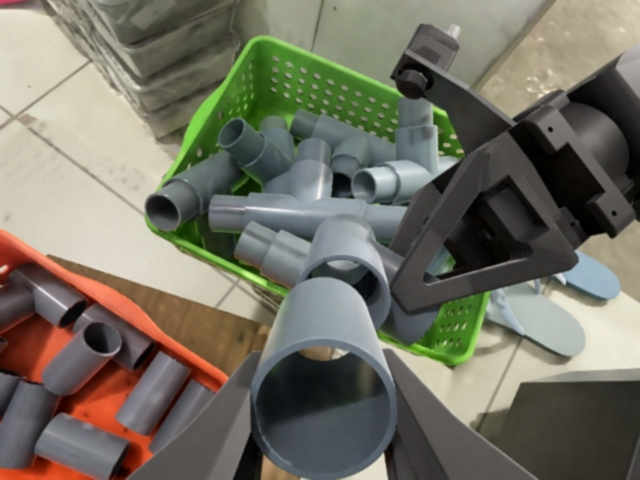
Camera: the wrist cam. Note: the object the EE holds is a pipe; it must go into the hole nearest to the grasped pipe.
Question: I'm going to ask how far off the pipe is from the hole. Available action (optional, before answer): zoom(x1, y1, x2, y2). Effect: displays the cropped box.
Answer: zoom(180, 120, 540, 480)
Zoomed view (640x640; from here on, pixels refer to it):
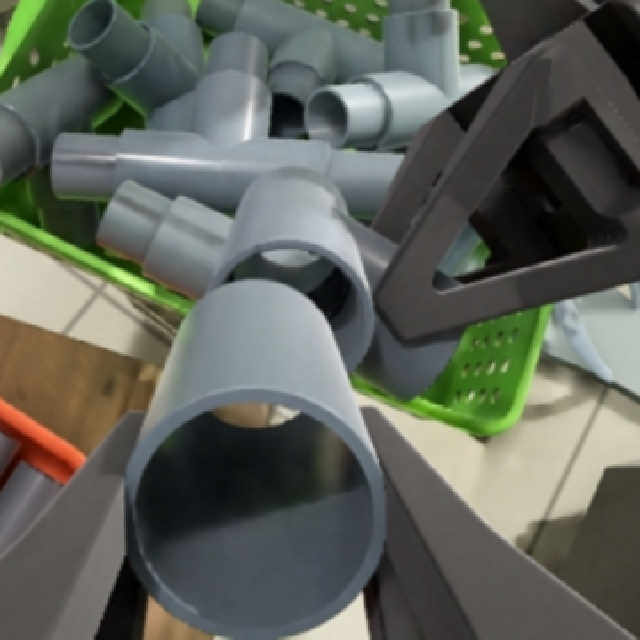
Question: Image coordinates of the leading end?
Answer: (254, 359)
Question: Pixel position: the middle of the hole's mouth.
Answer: (287, 320)
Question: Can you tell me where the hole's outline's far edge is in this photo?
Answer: (280, 389)
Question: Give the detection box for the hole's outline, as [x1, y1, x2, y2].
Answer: [214, 249, 362, 388]
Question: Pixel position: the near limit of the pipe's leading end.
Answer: (261, 279)
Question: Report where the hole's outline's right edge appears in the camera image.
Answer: (362, 328)
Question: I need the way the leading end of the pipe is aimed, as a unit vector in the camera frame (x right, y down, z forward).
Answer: [0.01, -0.12, 0.99]
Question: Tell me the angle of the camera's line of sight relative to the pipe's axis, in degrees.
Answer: 18
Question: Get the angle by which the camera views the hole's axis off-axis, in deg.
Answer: 21
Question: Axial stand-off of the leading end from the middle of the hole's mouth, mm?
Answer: 24.9 mm
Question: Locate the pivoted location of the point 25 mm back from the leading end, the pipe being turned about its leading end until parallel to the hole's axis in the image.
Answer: (245, 426)
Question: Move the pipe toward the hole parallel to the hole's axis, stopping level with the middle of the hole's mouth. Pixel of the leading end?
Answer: (261, 312)
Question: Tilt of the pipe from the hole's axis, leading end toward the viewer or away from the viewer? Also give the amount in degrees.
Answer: 6 deg away
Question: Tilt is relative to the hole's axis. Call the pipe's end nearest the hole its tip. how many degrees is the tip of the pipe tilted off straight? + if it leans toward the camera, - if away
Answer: -6°
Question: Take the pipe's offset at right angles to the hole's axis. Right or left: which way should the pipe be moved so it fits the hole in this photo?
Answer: right
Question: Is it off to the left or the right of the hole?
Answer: left
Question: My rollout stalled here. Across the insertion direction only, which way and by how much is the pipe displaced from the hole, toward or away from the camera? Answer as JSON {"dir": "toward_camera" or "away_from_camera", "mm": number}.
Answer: {"dir": "toward_camera", "mm": 1.4}
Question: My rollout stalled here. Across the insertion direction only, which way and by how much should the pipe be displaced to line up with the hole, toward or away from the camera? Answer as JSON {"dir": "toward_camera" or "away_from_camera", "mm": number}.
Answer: {"dir": "away_from_camera", "mm": 1.4}
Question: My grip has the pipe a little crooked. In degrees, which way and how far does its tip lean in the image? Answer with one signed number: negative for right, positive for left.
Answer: 3°
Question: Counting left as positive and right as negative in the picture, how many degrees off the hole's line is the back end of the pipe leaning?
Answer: -3°
